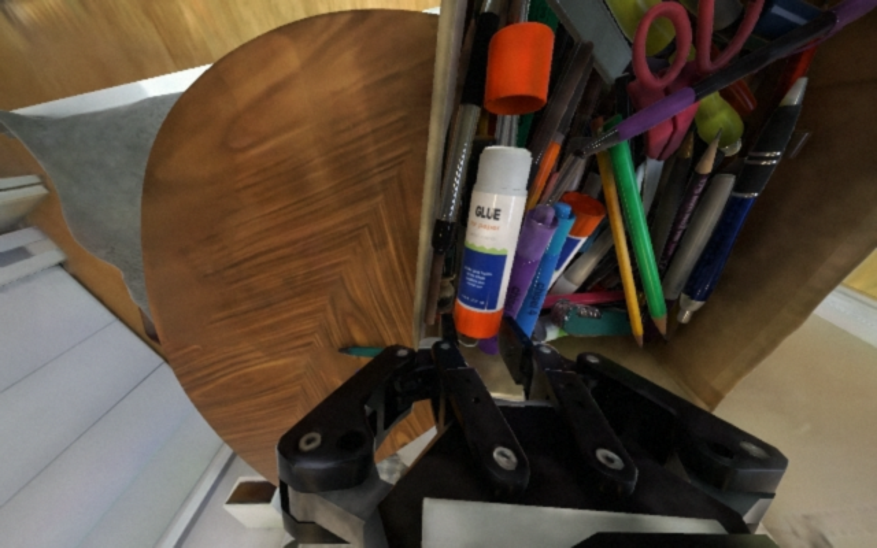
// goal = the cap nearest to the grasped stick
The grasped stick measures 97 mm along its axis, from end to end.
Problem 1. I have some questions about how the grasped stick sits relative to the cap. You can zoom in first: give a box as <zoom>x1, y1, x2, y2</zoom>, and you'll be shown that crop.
<zoom>370, 0, 700, 330</zoom>
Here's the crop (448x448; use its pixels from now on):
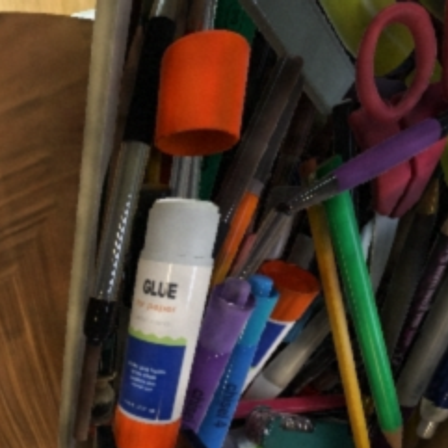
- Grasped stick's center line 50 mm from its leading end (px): (163,342)
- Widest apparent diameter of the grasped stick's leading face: 65 px
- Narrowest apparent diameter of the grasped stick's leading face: 9 px
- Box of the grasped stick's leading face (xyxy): [154, 197, 219, 207]
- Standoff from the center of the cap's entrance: 19.0 mm
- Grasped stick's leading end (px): (185,202)
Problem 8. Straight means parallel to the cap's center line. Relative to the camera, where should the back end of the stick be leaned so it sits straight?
Toward the camera
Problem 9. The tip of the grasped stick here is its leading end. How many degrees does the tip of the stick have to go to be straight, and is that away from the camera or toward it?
4°, away from the camera
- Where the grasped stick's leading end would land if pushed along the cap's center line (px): (191,141)
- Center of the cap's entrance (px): (195,143)
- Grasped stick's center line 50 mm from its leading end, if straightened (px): (174,344)
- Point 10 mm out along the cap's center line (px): (192,175)
